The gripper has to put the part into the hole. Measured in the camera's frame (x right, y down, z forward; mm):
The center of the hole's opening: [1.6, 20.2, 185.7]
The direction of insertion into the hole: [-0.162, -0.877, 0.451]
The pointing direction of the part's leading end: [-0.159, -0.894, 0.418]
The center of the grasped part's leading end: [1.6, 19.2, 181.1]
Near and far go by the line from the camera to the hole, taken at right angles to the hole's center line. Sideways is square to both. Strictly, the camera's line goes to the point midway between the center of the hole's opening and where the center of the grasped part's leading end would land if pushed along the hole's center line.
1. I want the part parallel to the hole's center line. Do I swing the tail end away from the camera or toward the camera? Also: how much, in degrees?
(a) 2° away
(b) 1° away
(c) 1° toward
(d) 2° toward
d

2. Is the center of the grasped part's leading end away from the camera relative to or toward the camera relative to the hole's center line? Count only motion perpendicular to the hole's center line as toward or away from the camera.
Toward

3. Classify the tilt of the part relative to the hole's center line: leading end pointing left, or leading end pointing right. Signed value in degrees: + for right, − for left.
0
